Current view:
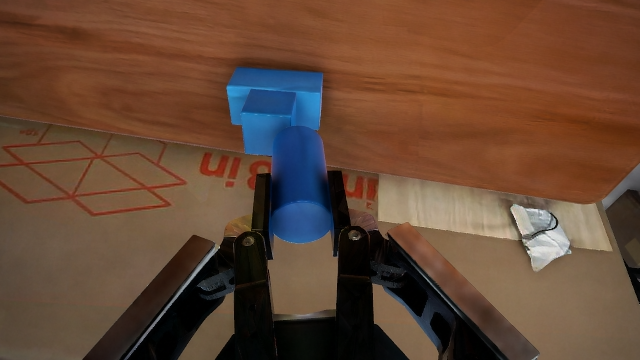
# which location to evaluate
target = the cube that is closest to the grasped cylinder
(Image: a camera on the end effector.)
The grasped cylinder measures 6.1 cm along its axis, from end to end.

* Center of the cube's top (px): [266, 136]
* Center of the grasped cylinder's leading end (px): [297, 146]
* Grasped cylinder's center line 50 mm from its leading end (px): [300, 206]
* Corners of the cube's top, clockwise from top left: [239, 112], [291, 116], [291, 158], [244, 154]
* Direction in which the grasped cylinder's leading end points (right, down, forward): [-0.07, -0.66, 0.75]
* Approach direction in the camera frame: [0.06, -0.67, 0.74]
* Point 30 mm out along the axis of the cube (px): [257, 169]
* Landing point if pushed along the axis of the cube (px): [298, 142]

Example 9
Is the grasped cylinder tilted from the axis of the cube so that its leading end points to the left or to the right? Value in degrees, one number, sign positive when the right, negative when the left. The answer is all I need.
-7

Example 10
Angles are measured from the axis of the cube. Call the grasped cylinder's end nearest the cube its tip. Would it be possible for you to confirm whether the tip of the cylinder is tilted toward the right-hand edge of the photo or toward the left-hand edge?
It is tilted toward the left-hand edge.

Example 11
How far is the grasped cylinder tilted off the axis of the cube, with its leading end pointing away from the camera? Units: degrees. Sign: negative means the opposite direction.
3

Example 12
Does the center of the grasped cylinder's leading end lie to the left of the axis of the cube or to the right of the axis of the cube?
Right

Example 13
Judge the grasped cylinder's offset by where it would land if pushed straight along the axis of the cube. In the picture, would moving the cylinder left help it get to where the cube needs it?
Yes
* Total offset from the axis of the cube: 19 mm
